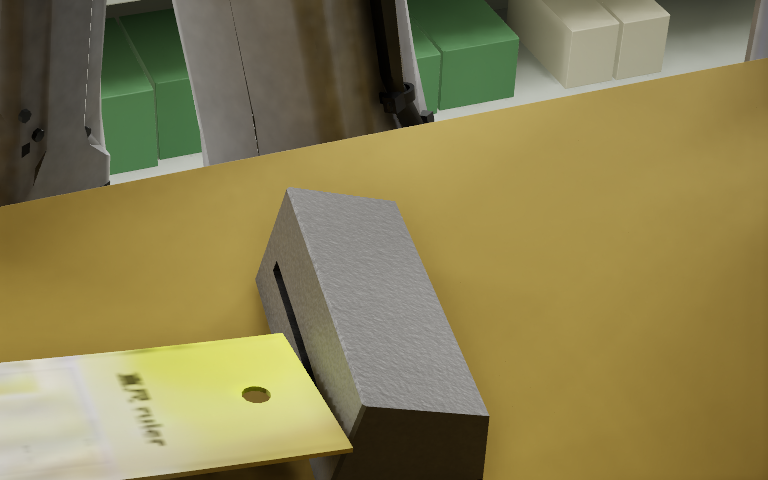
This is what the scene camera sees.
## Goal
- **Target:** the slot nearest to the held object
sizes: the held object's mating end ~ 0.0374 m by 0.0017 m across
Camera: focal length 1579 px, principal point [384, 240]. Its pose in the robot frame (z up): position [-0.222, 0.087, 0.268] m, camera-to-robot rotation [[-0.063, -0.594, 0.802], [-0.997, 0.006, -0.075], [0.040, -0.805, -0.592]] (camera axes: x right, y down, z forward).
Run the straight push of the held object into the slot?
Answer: Not yet. Tilt the held object's tail end 10 degrees up in the image, pivoting on its leading end. Twist it 9 degrees clockwise, as seen from its tail end. Shift the held object 11.1 mm up in the image and 19.7 mm away from the camera. Then guide it straight in.
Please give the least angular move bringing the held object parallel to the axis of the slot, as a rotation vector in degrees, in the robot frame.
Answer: [7, 3, -6]
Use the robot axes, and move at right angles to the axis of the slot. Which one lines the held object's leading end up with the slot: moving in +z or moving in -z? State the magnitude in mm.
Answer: -z, 3.3 mm
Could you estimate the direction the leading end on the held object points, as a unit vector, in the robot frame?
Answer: [0.29, -0.95, -0.15]
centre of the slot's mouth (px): [294, 326]
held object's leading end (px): [315, 389]
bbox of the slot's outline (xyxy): [272, 259, 318, 400]
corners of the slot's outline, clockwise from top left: [276, 259], [318, 388], [313, 400], [272, 270]
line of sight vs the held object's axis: 70 degrees
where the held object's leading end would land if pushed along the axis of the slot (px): [326, 390]
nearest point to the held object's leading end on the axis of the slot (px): [284, 325]
